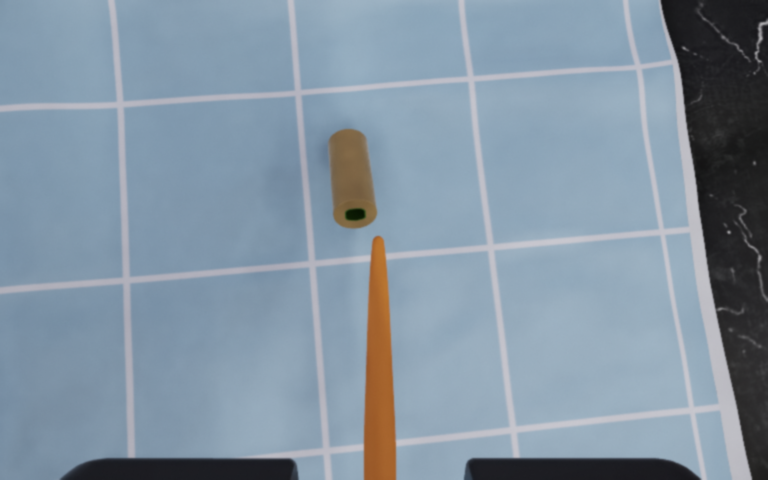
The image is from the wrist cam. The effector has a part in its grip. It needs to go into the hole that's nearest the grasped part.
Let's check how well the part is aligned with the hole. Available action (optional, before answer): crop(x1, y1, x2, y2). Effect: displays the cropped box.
crop(320, 200, 440, 320)
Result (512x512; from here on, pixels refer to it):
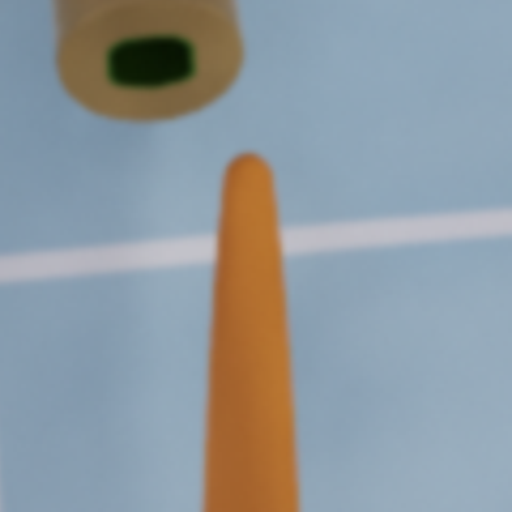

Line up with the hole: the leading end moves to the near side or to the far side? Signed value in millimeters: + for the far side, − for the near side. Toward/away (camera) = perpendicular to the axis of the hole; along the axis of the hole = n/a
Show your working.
Leading end at [248, 156], hole at [151, 63]
Gap along the axis ≈ 6.6 mm
Pushed straight in, it lands at [240, 97]
Its miss has a component of 44.9 px to the far side
Scale that way ≈ 7.42 px/mm
Offset = 44.9 / 7.42 = 6.1 mm
=> -6.1

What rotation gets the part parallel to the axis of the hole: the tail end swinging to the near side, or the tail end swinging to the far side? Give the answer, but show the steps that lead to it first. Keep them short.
Leading end at [248, 156]
20 mm back along its center line: [249, 359]
If it were straight, that would be at [274, 350]
The difference has a component of 7.8 px to the far side
At about 6.77 px/mm, that's 7.8 / 6.77 = 1.2 mm
Its tail end leans asin(1.2 / 20) = 3° that way, so its leading end points to the near side
=> Near side

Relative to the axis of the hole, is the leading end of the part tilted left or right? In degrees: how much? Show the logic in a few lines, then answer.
Leading end at [248, 156]
20 mm back along its center line: [249, 359]
If it were straight, that would be at [274, 350]
The difference has a component of 25.9 px left
At about 12.34 px/mm, that's 25.9 / 12.34 = 2.1 mm
Its tail end leans asin(2.1 / 20) = 6° that way, so its leading end points right
=> Right, 6°

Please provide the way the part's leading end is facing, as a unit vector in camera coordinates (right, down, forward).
[-0.01, -0.83, 0.56]
